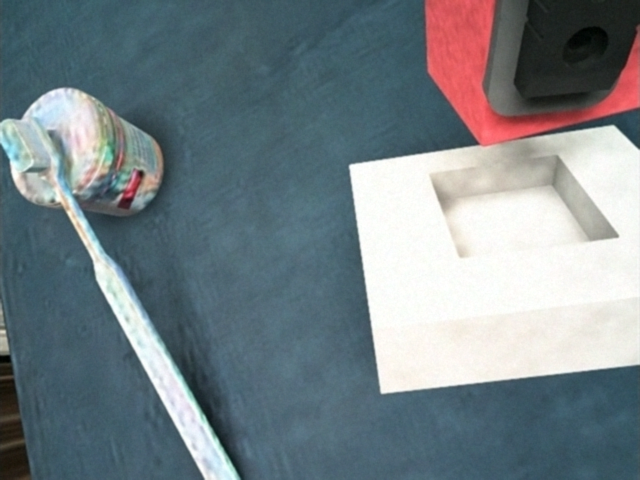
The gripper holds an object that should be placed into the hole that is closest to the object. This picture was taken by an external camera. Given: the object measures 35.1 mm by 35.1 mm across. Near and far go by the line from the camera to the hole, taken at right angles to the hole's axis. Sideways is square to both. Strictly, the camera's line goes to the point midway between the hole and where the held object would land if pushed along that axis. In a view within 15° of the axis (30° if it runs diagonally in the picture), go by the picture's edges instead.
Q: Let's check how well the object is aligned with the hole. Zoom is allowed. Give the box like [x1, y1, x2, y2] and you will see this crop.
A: [280, 0, 640, 360]
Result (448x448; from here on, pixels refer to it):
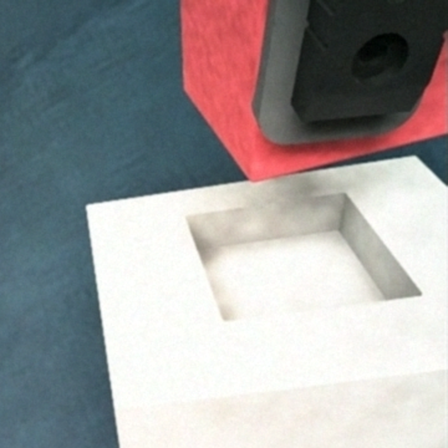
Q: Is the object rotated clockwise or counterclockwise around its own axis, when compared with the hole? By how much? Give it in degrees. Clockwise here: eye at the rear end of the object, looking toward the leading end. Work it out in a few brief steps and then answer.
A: Across its leading end, its midline runs from x=213, y=132 to x=404, y=84
Matched to the hole, that would run from x=209, y=127 to x=410, y=88
So it's rolled about 7° counterclockwise
Answer: 7° counterclockwise
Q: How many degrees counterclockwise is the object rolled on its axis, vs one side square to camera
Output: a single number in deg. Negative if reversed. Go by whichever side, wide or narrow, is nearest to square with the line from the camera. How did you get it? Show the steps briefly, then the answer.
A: Across its leading end, its midline runs from x=213, y=132 to x=404, y=84
Square to the camera, that would run from x=208, y=108 to x=420, y=107
So it's rolled about 28° counterclockwise
Answer: 28
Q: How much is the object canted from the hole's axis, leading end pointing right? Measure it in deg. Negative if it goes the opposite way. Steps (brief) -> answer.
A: Leading end at x=308, y=108
10 mm back along its center line: x=314, y=54
If it were straight, that would be at x=315, y=52
The difference has a component of 0.6 px left
At about 6.4 px/mm, that's 0.6 / 6.4 = 0.1 mm
Its rear end leans asin(0.1 / 10) = 1° that way, so its leading end points right
Answer: 1
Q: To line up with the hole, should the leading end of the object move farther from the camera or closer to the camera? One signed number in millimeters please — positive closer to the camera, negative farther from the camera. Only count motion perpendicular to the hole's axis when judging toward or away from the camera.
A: -0.3
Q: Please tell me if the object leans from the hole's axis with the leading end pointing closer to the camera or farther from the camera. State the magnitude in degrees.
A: 4° farther
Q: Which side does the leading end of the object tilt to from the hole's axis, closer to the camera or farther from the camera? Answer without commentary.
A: farther
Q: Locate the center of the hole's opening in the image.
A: x=290, y=250
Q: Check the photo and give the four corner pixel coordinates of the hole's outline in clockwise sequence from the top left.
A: x=184, y=215, x=345, y=192, x=424, y=295, x=222, y=322
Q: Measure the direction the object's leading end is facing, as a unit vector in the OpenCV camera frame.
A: [0.19, 0.70, 0.69]
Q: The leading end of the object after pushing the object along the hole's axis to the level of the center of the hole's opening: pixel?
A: x=290, y=251
